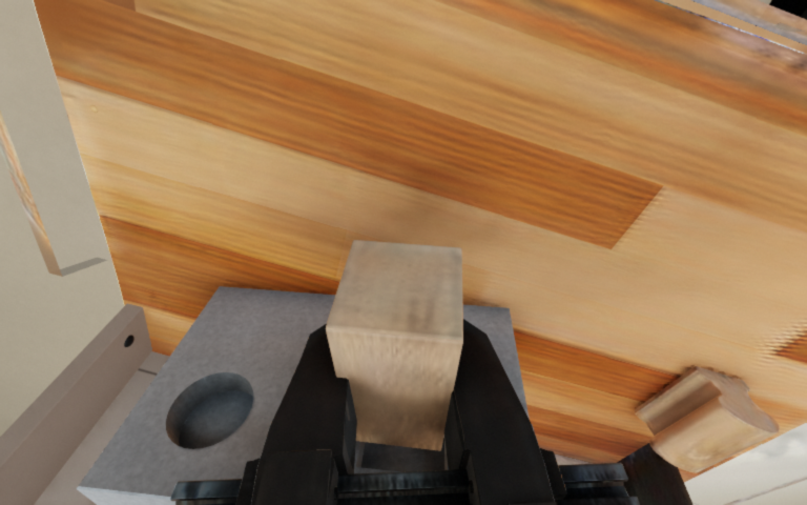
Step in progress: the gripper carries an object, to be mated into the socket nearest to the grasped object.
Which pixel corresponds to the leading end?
(400, 402)
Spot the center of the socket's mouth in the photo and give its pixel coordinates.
(405, 426)
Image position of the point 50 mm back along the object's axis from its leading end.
(401, 312)
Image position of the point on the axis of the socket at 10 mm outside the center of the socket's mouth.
(405, 411)
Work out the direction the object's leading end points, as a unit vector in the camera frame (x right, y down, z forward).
[-0.01, 0.73, 0.68]
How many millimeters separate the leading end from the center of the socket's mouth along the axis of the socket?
12.5 mm
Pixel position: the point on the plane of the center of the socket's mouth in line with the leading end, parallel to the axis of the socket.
(400, 420)
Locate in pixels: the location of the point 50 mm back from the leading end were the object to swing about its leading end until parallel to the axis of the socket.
(402, 299)
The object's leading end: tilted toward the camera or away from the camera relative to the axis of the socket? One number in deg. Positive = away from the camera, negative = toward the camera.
5
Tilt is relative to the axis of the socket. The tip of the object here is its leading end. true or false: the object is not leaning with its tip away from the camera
false
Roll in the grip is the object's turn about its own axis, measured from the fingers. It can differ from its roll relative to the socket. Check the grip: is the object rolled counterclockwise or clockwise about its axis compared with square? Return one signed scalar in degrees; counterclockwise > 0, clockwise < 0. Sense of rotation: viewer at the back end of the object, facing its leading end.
-9
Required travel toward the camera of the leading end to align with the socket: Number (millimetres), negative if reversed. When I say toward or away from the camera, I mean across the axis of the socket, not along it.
2.0
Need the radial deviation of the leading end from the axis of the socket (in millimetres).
2.7 mm
